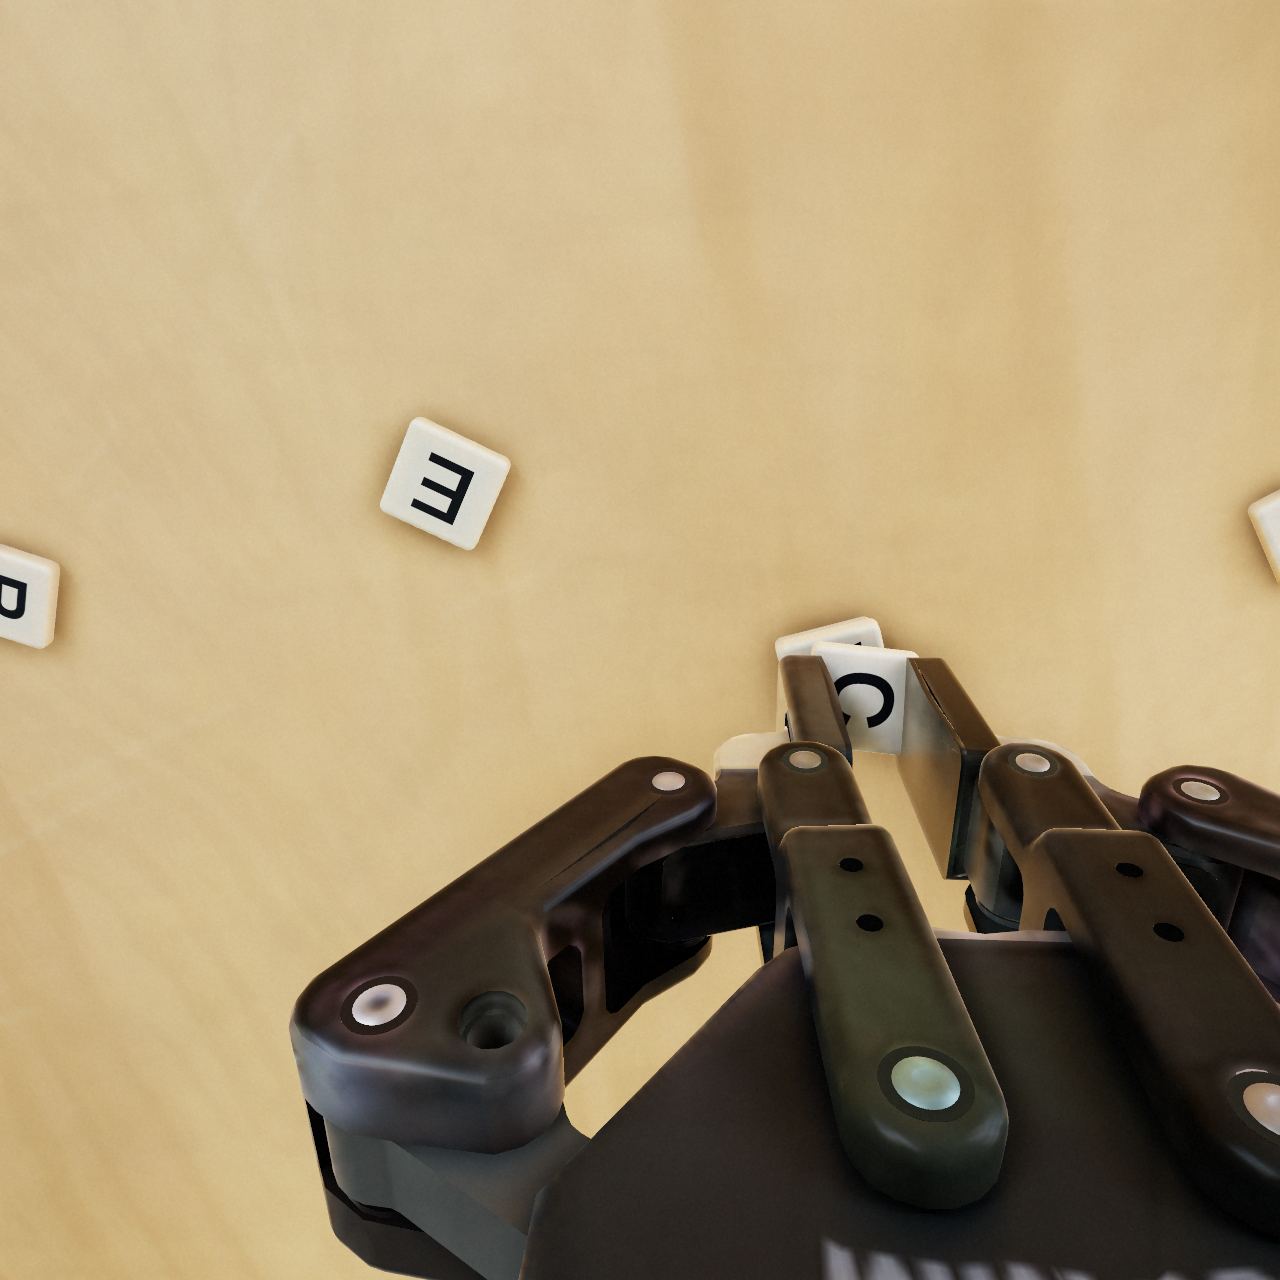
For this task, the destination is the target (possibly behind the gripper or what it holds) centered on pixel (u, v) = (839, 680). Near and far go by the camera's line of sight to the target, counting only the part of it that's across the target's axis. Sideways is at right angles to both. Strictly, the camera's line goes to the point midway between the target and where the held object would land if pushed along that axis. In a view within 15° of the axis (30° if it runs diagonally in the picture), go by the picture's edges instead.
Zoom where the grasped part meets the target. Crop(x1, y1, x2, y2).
crop(740, 520, 970, 750)
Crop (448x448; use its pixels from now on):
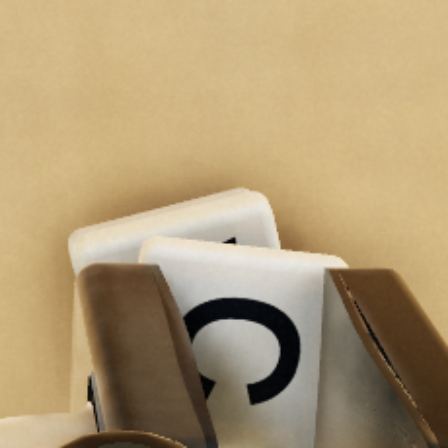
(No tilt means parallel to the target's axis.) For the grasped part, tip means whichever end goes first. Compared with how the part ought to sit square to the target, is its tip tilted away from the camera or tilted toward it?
Away from the camera
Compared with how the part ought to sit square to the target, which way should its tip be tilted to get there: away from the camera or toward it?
Toward it
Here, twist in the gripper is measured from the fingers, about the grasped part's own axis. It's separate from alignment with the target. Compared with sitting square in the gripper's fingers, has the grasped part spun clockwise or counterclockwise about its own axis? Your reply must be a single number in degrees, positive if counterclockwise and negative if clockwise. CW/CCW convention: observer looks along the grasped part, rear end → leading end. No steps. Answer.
-6.1
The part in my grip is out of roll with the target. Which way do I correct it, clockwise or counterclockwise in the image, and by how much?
Counterclockwise, by 22.4°.
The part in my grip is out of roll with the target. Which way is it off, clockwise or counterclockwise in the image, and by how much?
Clockwise, by 22.4°.
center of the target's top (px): (193, 312)
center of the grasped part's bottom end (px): (227, 340)
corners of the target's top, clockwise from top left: (74, 251), (272, 201), (309, 371), (119, 416)
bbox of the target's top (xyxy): [74, 201, 309, 416]
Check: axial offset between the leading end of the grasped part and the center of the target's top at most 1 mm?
no
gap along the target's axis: 0.8 cm
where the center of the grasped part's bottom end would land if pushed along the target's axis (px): (214, 302)
